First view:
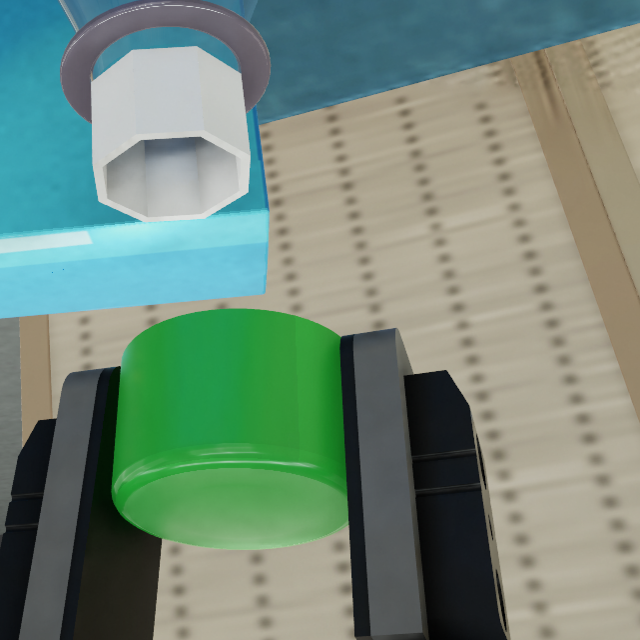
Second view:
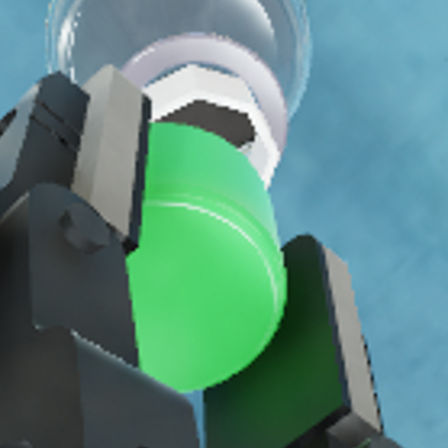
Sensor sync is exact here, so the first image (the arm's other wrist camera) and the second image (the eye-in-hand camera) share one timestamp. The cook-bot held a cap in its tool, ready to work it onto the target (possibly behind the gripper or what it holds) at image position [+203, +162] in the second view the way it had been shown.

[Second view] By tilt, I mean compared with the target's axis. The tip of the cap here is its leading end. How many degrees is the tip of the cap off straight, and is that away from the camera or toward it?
6°, toward the camera
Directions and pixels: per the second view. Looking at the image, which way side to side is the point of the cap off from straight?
Right
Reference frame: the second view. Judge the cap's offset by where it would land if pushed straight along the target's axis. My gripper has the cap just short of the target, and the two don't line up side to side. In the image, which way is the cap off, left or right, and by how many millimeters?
Left, 7.7 mm
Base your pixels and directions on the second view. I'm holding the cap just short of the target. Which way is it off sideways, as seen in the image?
Left.
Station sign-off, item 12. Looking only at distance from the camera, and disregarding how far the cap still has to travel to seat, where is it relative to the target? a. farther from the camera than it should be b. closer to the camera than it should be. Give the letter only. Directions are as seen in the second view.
b
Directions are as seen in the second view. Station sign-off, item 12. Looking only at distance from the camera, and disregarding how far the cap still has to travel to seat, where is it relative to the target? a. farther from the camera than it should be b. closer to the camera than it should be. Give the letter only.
b
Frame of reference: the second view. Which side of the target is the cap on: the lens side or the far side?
the lens side
